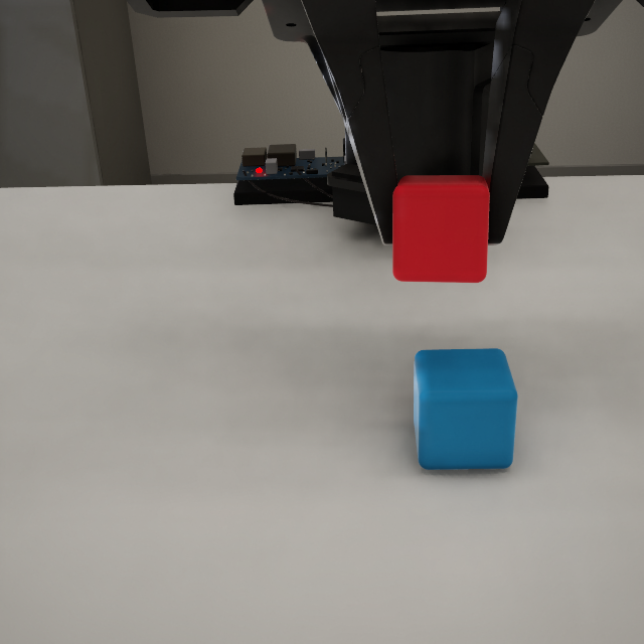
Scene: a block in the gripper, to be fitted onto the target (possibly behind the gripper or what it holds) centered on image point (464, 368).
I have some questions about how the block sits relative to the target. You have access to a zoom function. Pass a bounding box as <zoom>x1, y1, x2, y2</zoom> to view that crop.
<zoom>290, 100, 640, 450</zoom>
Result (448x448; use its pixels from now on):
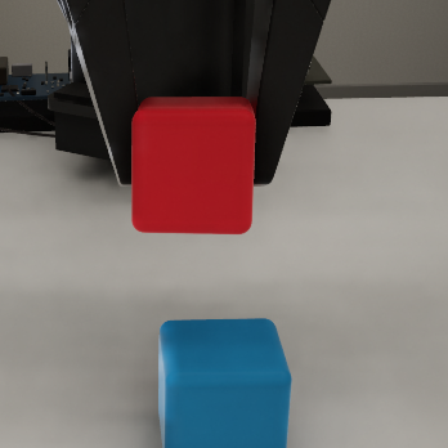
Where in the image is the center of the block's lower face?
(192, 222)
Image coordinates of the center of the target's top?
(223, 343)
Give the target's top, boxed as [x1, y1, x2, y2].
[161, 314, 291, 375]
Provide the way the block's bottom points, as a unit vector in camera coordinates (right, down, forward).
[0.02, 0.96, 0.28]
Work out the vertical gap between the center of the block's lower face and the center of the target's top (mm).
22.9 mm
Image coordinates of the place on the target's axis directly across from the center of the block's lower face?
(227, 249)
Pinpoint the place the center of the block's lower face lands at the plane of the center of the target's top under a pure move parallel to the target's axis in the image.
(190, 313)
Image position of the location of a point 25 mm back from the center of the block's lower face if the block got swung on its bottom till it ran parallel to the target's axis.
(195, 113)
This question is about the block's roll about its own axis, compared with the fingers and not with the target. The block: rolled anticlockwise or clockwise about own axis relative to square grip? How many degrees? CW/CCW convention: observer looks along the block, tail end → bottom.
Clockwise, 6°
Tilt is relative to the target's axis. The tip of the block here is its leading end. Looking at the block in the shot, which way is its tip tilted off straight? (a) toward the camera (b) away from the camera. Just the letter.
a
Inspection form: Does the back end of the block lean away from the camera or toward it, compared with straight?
The back end leans 12° away from the camera.
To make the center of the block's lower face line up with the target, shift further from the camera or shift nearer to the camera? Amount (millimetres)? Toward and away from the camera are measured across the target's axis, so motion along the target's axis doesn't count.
Nearer, 12.9 mm
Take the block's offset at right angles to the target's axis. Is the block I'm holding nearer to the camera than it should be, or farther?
It's farther than it should be.
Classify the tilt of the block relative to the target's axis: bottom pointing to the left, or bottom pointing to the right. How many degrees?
0°
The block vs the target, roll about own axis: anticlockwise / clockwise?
Clockwise
